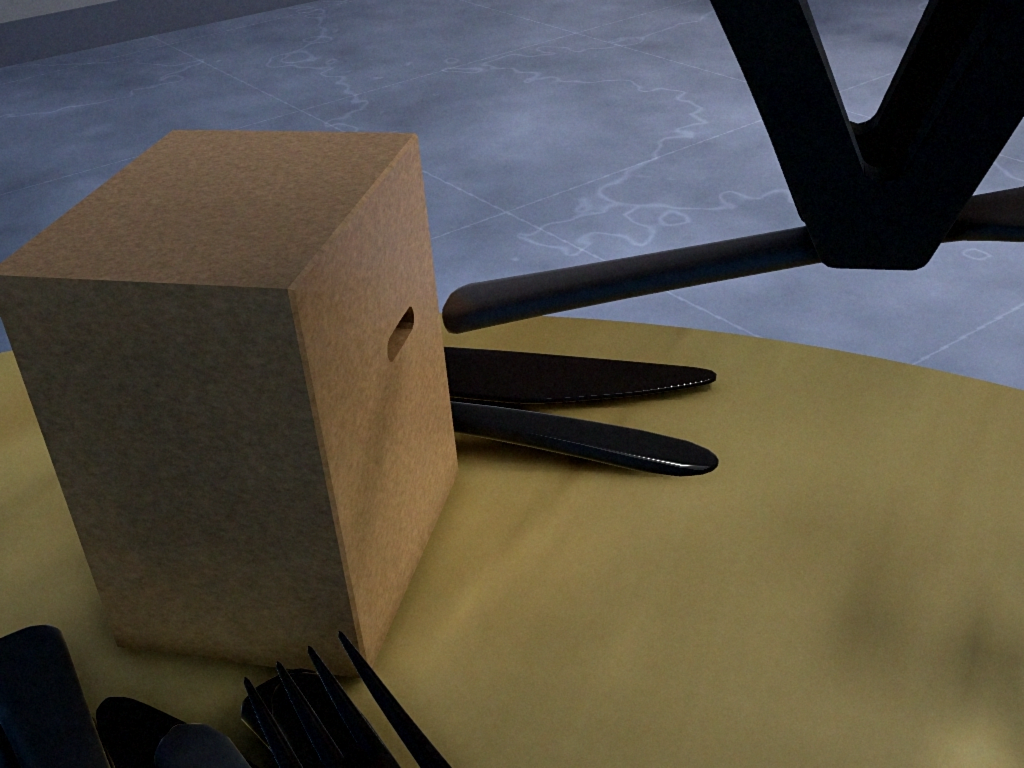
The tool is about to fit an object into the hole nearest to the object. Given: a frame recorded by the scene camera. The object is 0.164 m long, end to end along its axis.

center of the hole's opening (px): (401,333)
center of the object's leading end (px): (450,310)
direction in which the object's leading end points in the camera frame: [-0.93, 0.14, 0.35]
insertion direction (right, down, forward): [-0.97, -0.06, 0.23]
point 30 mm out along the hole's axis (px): (570,343)
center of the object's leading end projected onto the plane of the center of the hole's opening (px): (395,307)

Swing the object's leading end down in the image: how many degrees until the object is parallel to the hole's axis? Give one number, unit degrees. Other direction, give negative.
-12

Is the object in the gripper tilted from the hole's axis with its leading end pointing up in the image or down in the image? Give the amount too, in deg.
down, 12°

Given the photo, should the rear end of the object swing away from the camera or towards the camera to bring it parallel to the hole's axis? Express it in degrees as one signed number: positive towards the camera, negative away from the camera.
-7

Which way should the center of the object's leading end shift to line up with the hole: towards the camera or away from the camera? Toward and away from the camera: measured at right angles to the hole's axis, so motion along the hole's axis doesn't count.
away

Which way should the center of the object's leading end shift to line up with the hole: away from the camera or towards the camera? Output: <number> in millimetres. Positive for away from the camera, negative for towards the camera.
+3.5
